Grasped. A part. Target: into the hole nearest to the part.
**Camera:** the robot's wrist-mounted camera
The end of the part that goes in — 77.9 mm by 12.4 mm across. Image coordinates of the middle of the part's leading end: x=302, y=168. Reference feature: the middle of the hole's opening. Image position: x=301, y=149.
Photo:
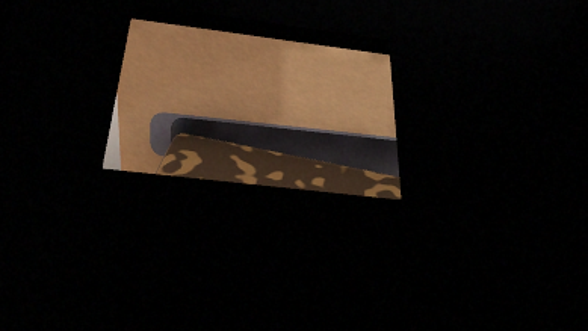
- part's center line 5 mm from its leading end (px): x=299, y=179
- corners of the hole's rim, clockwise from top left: x=170, y=115, x=433, y=144, x=421, y=180, x=170, y=154
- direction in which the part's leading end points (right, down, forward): [0.15, -0.65, 0.75]
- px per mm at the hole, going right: 3.3
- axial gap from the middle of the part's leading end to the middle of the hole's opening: 7.3 mm
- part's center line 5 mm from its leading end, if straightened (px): x=302, y=179
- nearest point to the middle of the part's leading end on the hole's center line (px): x=302, y=163
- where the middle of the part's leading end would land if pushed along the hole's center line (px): x=301, y=154
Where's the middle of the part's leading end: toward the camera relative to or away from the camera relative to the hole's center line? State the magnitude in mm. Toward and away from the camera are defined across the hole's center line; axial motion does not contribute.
2.0 mm away
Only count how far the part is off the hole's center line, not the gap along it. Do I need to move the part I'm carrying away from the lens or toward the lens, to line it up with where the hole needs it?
I need to move it toward the lens.
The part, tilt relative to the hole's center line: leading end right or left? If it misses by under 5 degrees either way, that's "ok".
right
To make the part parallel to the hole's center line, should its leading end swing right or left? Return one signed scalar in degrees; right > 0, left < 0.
-9
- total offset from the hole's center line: 2.0 mm
